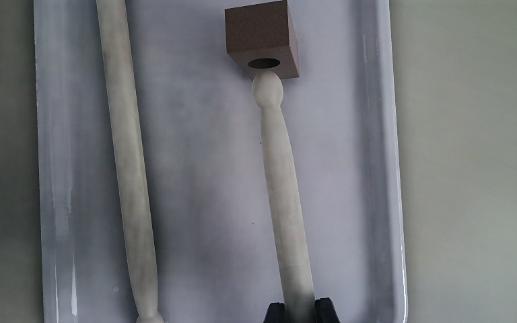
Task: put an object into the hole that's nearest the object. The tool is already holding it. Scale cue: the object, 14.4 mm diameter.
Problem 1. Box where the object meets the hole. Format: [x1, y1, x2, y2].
[220, 30, 370, 180]
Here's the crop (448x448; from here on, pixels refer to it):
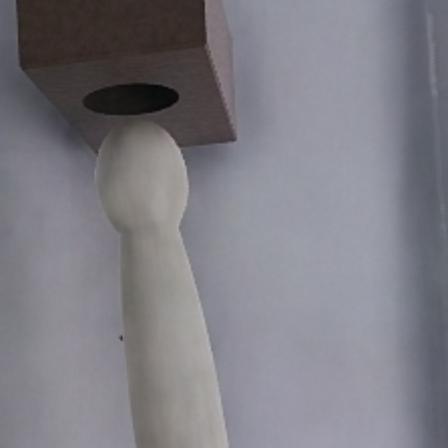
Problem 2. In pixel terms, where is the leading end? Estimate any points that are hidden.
x=132, y=120
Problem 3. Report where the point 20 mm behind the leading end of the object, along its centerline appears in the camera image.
x=151, y=246
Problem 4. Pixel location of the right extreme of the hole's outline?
x=179, y=97
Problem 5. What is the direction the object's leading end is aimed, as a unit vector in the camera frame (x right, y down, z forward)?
[-0.15, -0.99, 0.05]
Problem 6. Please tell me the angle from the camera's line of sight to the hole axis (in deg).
72
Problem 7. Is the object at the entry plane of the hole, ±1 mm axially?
no
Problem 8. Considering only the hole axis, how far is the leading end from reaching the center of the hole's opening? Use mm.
4 mm
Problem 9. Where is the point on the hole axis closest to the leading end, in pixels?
x=132, y=125
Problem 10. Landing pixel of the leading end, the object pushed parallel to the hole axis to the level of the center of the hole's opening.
x=130, y=95
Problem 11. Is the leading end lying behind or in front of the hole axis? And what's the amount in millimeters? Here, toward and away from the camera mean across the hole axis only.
2 mm in front
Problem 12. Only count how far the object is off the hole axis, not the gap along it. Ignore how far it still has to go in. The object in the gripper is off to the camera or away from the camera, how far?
To the camera, 2 mm.
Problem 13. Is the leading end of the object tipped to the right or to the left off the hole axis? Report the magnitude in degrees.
6° left
